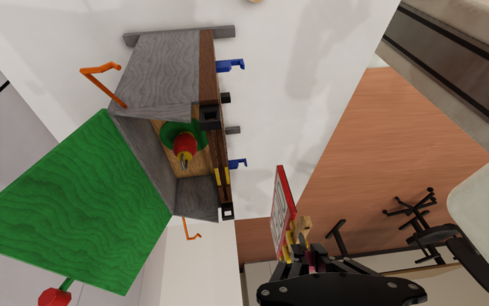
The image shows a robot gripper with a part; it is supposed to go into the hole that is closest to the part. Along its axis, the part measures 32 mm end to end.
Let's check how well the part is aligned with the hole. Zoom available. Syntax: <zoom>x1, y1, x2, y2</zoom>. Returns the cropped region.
<zoom>260, 190, 360, 290</zoom>
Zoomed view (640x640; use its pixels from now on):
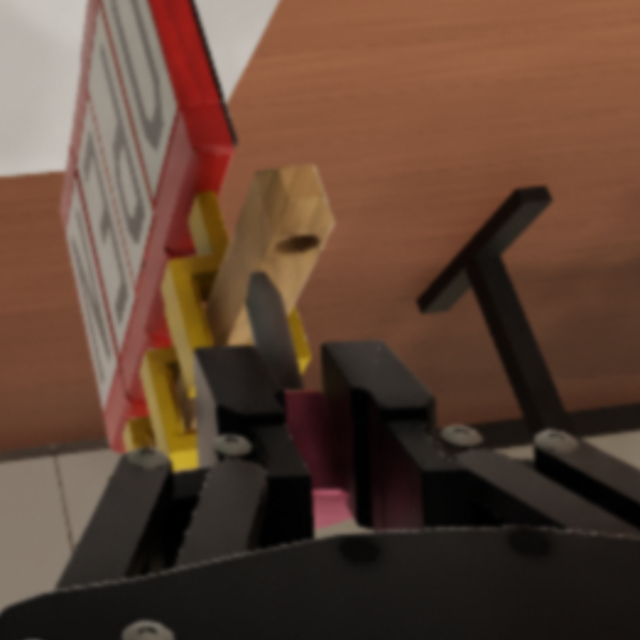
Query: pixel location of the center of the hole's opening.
[296, 244]
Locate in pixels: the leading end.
[257, 273]
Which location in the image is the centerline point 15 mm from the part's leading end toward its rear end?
[281, 378]
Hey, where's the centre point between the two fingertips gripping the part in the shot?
[288, 402]
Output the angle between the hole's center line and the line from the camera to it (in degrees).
71
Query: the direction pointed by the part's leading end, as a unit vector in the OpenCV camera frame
[-0.03, -0.68, 0.73]
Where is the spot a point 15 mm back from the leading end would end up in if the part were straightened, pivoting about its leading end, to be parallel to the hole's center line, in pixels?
[290, 381]
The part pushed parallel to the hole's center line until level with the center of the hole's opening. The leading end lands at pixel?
[253, 258]
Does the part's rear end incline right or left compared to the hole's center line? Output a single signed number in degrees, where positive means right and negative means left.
-4
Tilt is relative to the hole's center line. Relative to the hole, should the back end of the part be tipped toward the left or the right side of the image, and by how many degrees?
Toward the right side, 4 degrees
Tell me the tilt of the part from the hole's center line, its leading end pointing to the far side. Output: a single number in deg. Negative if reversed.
8
